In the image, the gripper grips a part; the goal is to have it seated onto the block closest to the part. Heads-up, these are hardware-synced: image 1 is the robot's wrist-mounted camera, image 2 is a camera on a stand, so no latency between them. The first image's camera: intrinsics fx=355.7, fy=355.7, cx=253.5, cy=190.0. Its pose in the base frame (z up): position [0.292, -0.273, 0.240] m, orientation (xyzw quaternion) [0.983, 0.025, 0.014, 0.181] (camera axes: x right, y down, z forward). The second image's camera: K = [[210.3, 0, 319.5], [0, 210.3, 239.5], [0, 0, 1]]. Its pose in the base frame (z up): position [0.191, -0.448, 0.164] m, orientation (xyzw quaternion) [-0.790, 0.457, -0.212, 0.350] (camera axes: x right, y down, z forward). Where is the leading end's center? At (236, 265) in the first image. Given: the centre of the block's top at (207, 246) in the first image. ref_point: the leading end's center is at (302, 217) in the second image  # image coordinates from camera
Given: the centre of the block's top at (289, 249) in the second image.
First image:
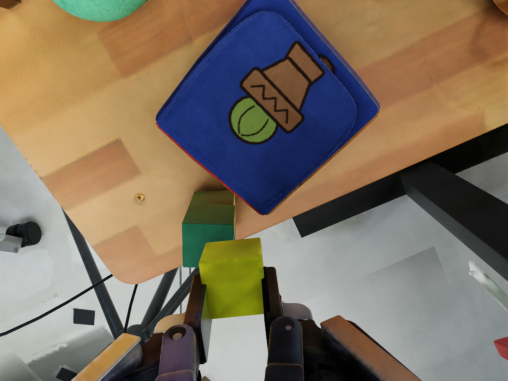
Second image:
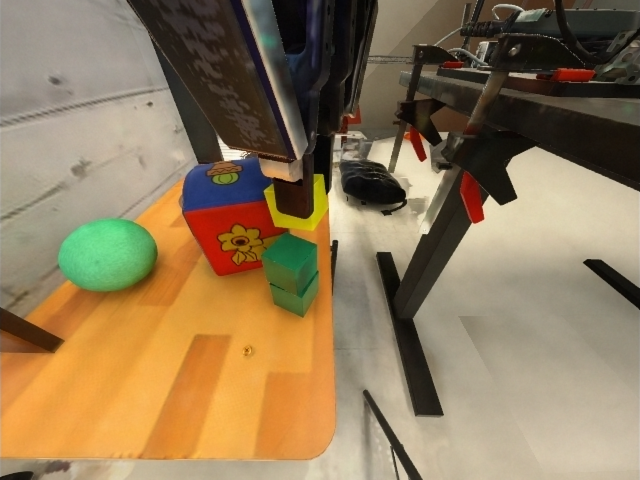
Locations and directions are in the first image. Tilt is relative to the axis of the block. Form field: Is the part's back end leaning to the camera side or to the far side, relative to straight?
The back end leans 9° to the camera side.
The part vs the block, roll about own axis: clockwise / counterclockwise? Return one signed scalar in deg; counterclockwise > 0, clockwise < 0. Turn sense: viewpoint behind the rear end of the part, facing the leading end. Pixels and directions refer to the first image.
+8
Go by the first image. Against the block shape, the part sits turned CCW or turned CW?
CCW
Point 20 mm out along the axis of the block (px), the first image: (203, 266)
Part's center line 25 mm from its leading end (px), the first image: (234, 287)
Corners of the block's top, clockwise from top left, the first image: (181, 222), (234, 224), (232, 269), (182, 267)
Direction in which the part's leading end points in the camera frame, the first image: [-0.02, -0.21, 0.98]
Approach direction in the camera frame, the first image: [-0.02, -0.36, 0.93]
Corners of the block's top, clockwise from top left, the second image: (259, 254), (285, 231), (318, 244), (295, 271)
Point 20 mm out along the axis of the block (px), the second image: (287, 227)
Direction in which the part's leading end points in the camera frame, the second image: [0.12, 0.79, 0.61]
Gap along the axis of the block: 17.2 mm
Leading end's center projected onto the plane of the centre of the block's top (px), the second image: (303, 236)
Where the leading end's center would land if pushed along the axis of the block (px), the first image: (236, 248)
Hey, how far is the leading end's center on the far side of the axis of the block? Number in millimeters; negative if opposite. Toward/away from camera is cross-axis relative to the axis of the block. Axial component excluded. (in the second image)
+13.1
